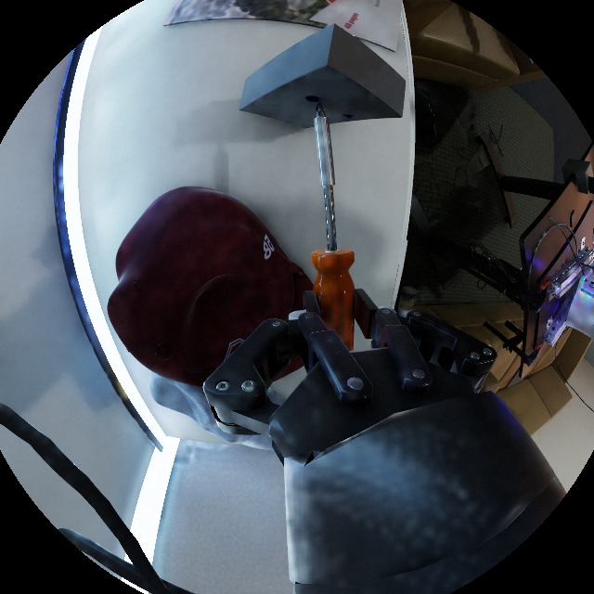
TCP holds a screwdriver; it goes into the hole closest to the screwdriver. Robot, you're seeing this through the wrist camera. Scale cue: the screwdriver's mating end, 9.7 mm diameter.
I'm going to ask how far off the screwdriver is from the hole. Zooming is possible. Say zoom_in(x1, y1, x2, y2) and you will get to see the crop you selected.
zoom_in(270, 70, 370, 170)
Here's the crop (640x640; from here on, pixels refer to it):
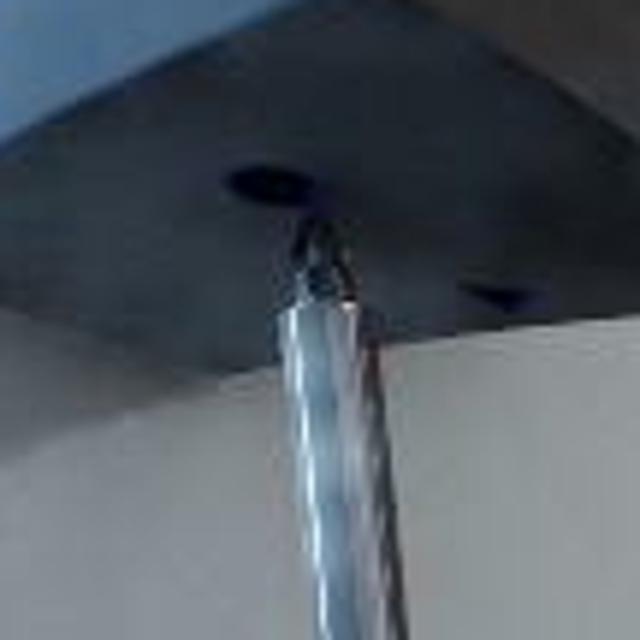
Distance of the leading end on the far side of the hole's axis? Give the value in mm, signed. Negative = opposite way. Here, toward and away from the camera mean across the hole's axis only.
-2.6
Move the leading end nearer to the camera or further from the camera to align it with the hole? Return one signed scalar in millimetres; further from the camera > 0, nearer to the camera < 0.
2.6
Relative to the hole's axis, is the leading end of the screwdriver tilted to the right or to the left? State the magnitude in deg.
13.6° left
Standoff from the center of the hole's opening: 3.8 mm
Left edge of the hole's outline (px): (228, 180)
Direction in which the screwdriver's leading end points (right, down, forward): [-0.09, -0.92, -0.37]
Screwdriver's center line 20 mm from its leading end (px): (334, 377)
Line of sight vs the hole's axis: 65.7°
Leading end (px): (314, 214)
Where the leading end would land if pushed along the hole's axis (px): (319, 185)
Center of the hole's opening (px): (277, 187)
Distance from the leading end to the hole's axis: 5.0 mm
